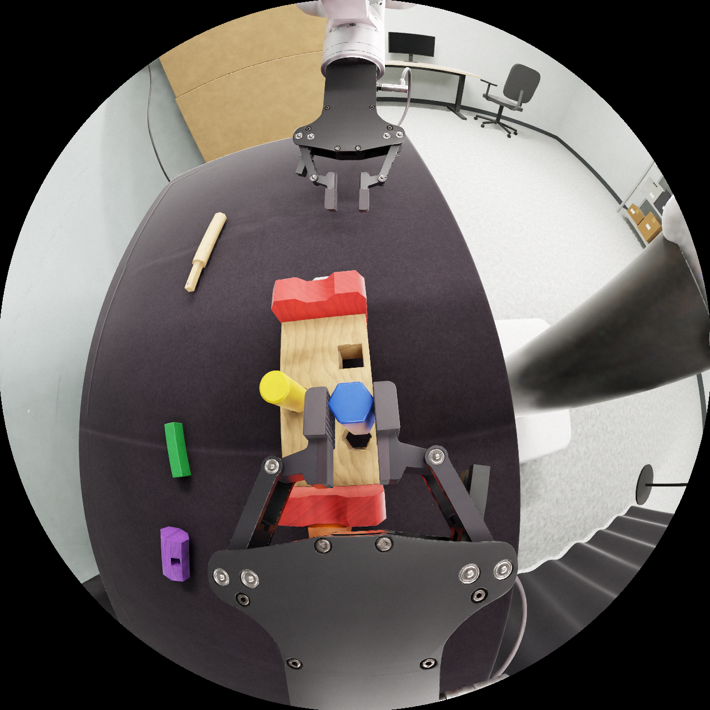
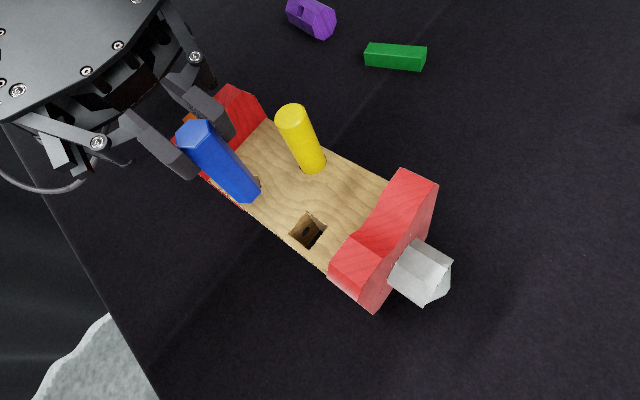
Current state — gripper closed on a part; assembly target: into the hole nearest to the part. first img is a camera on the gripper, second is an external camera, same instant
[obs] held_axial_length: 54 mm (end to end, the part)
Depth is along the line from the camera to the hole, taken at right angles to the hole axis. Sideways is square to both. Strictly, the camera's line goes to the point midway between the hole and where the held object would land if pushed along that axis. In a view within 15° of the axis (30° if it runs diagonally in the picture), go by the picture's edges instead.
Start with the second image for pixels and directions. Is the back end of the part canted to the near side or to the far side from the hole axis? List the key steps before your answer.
Leading end at x=248, y=191
50 mm back along its center line: x=197, y=138
If it were straight, that would be at x=190, y=136
The difference has a component of 5.8 px to the near side
At about 1.56 px/mm, that's 5.8 / 1.56 = 3.7 mm
Its back end leans asin(3.7 / 50) = 4° that way, so its leading end points to the far side
So: Near side

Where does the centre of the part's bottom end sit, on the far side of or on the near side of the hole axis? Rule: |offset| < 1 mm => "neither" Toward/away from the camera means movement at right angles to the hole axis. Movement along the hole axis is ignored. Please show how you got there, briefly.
Leading end at x=248, y=191, hole at x=247, y=186
Gap along the axis ≈ 7.0 mm
Pushed straight in, it lands at x=253, y=197
Its miss has a component of 11.8 px to the near side
Scale that way ≈ 1.3 px/mm
Offset = 11.8 / 1.3 = 9.1 mm
So: Near side

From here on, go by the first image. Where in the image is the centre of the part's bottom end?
x=360, y=421

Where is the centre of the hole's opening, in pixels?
x=356, y=437

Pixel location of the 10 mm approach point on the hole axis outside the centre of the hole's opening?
x=355, y=437

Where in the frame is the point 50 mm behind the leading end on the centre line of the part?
x=351, y=404

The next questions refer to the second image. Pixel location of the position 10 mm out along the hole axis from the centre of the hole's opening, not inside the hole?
x=239, y=178

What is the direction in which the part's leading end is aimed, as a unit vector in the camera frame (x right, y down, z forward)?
[0.18, 0.41, 0.89]

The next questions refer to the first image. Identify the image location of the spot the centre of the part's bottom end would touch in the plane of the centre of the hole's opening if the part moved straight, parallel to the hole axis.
x=360, y=422
